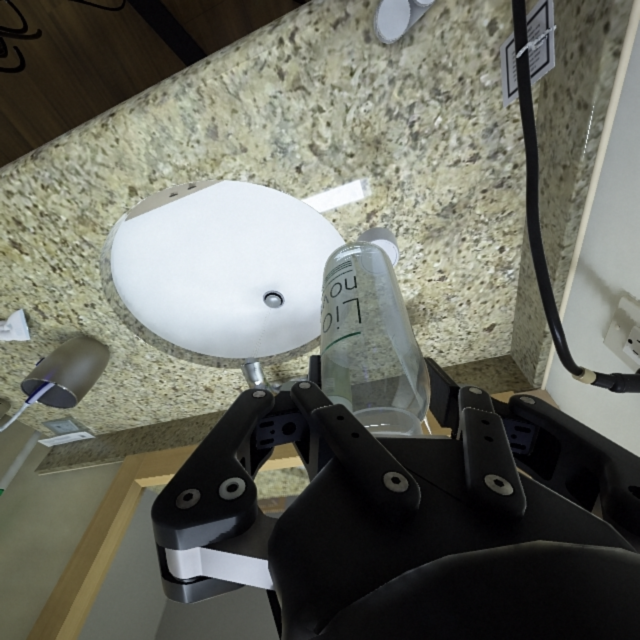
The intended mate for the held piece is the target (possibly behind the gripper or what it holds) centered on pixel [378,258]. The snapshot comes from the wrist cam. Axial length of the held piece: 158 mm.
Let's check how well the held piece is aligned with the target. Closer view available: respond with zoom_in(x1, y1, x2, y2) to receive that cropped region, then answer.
zoom_in(230, 180, 430, 380)
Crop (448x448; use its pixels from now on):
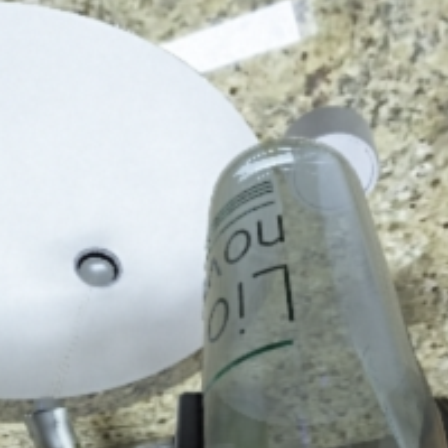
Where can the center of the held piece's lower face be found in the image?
[284, 201]
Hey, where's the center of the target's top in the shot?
[333, 175]
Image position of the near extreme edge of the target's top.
[325, 133]
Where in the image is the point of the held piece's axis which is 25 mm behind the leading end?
[290, 244]
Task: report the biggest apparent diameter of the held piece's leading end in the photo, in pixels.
150
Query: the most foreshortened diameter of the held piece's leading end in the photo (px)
122
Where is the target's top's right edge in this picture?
[379, 163]
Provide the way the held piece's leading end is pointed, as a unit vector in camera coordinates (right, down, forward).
[0.02, -0.71, 0.71]
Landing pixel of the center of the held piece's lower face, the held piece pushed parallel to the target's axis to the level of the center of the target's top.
[283, 195]
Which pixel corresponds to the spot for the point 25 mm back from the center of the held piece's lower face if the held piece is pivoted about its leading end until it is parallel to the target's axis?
[290, 238]
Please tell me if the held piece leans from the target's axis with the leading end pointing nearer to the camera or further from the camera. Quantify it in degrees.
5 deg nearer
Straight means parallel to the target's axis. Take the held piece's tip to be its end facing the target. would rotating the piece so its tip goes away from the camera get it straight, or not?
yes
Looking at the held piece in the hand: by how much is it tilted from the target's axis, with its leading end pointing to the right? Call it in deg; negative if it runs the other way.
+1
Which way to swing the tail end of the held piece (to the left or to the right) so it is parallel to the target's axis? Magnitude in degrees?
1 deg right
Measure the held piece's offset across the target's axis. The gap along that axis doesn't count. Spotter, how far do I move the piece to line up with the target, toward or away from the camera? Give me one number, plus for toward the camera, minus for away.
+3 mm
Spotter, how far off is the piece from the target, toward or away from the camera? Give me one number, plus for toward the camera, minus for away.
-3 mm
